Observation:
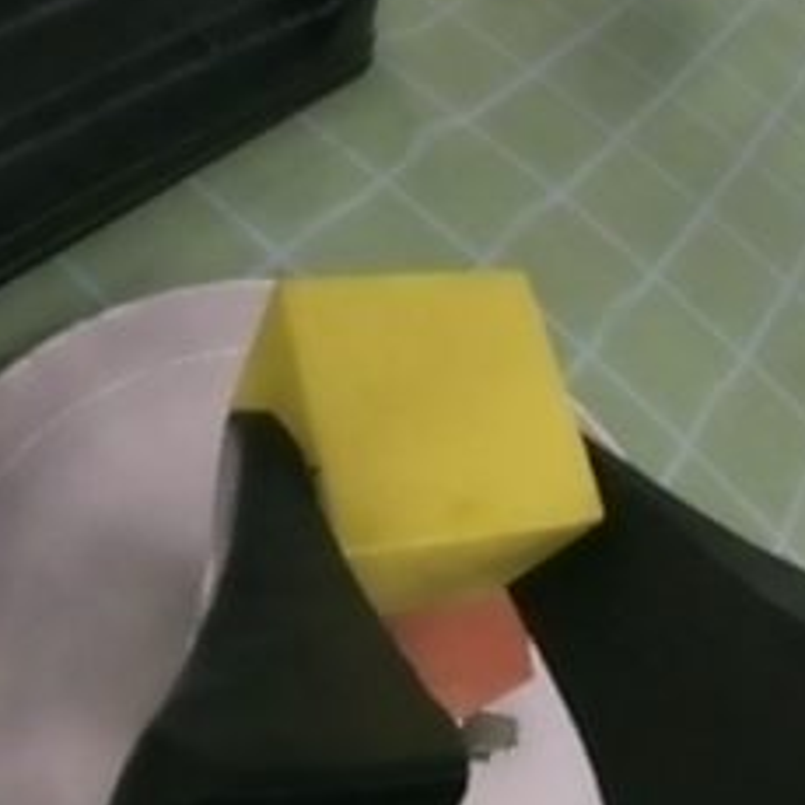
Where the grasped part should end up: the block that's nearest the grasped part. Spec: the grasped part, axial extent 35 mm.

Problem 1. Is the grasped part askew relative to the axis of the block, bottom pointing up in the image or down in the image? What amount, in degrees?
Up, 3°
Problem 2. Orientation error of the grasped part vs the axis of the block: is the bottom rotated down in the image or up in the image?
Up
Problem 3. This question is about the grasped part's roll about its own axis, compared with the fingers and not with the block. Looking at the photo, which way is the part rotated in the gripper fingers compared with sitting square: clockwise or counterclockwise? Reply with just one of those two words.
counterclockwise
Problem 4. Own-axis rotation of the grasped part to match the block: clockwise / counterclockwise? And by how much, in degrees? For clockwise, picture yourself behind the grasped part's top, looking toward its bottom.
Clockwise, 5°
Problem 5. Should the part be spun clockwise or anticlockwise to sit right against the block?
clockwise
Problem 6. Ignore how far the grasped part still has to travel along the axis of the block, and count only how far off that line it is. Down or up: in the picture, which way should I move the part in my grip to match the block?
down
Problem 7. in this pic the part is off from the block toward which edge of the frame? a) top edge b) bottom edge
a
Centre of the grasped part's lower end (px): (358, 502)
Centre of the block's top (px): (420, 579)
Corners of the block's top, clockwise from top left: (297, 478), (500, 474), (539, 679), (322, 698)
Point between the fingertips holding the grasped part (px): (390, 473)
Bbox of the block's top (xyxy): [297, 474, 539, 698]
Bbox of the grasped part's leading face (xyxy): [225, 389, 488, 632]
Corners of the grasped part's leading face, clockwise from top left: (225, 406), (434, 389), (488, 599), (264, 632)
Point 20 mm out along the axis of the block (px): (468, 529)
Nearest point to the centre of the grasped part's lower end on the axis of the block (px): (444, 554)
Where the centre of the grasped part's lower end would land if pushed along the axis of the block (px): (339, 530)
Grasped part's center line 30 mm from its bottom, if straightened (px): (427, 399)
